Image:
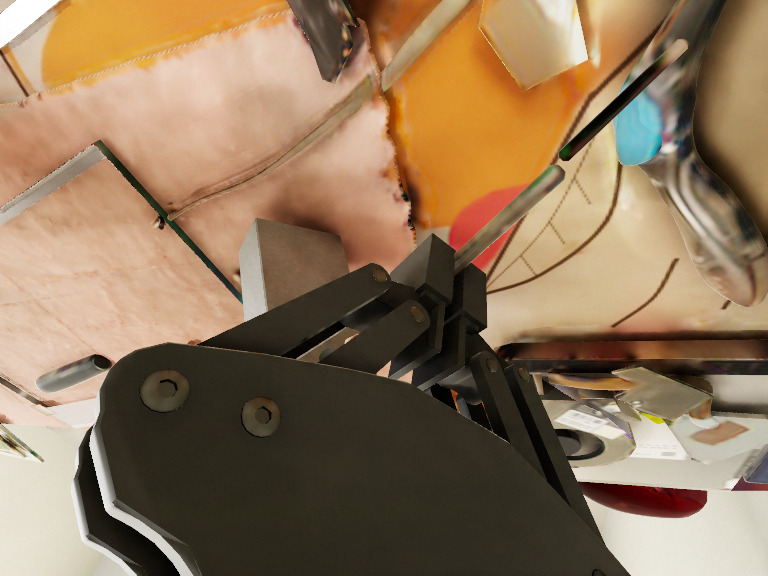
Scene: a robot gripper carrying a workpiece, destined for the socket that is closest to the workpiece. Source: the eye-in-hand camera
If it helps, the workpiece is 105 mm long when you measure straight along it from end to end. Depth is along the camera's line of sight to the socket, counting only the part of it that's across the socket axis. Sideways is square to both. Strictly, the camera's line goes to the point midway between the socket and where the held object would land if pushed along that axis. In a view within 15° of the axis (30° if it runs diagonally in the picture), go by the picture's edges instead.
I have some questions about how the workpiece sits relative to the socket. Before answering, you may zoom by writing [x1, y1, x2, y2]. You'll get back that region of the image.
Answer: [260, 290, 400, 430]
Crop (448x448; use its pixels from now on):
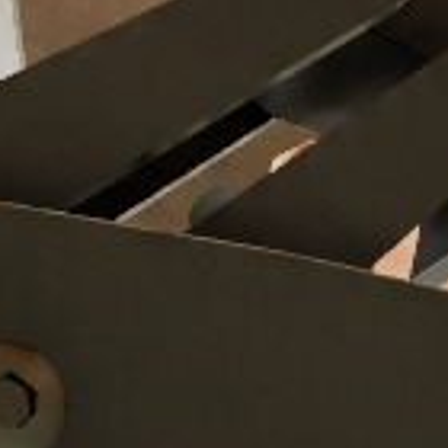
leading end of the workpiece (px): x=303, y=197
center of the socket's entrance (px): x=232, y=226
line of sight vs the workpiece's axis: 48°
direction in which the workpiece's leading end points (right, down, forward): [-0.59, 0.60, 0.54]
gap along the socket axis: 21 mm
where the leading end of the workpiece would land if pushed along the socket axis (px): x=211, y=283
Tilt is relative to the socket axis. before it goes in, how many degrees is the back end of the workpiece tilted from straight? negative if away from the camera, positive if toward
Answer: -7°
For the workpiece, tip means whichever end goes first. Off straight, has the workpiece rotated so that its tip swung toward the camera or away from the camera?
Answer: Toward the camera
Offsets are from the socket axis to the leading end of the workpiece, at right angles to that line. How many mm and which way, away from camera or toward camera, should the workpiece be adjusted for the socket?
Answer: 7 mm away from the camera.
